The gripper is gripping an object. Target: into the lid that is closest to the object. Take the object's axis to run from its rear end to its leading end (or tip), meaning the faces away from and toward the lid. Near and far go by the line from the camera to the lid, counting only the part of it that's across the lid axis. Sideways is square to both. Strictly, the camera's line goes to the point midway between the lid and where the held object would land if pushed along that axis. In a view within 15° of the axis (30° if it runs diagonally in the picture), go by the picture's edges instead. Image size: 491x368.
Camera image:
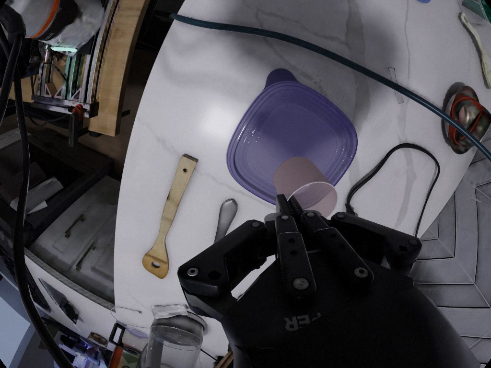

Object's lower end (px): (294, 175)
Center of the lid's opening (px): (296, 154)
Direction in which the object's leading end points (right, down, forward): [-0.11, -0.55, 0.83]
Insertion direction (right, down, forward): [0.01, -0.45, 0.89]
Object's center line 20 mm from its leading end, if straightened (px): (299, 184)
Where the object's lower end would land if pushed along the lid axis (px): (282, 151)
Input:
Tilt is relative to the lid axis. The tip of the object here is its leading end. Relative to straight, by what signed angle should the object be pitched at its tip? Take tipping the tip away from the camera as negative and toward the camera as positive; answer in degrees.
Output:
-10°
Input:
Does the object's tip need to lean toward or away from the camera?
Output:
It needs to lean away from the camera.
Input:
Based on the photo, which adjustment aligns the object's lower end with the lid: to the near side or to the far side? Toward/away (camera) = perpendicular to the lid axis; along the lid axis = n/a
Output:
Far side
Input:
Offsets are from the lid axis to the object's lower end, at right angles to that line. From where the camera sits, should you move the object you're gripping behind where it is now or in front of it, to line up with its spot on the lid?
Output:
Behind
